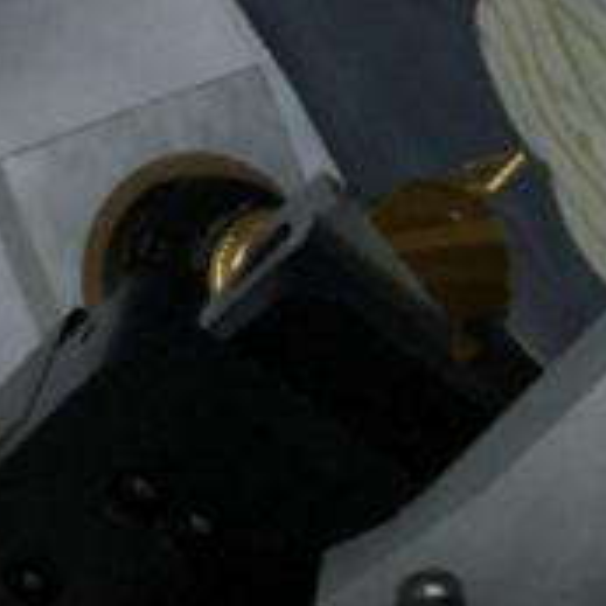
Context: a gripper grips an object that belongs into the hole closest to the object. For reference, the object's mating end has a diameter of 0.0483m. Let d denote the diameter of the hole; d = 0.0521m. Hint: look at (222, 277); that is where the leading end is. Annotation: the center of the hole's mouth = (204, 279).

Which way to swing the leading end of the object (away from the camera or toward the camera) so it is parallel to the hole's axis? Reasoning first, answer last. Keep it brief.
If it were straight, the object would be seen about 23° from end-on
It's seen about 20° from end-on
Its rear end leans 23 - 20 = 3° toward the camera, so its leading end points away from the camera
=> Toward
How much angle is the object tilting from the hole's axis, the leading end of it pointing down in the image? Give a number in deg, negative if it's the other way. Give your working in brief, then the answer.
Leading end at (222, 277)
50 mm back along its center line: (311, 278)
If it were straight, that would be at (321, 263)
The difference has a component of 13.5 px down in the image
At about 5.15 px/mm, that's 13.5 / 5.15 = 2.6 mm
Its rear end leans asin(2.6 / 50) = 3° that way, so its leading end points up in the image
=> -3
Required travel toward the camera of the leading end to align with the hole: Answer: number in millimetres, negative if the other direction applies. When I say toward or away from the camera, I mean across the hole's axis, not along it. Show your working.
Leading end at (222, 277), hole at (204, 279)
Gap along the axis ≈ 11.4 mm
Pushed straight in, it lands at (204, 280)
Its miss has a component of 0.3 px toward the camera
Scale that way ≈ 3.76 px/mm
Offset = 0.3 / 3.76 = 0.1 mm
=> -0.1
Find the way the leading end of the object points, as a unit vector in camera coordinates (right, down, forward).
[-0.49, 0.07, 0.87]
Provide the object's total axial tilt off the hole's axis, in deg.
4°
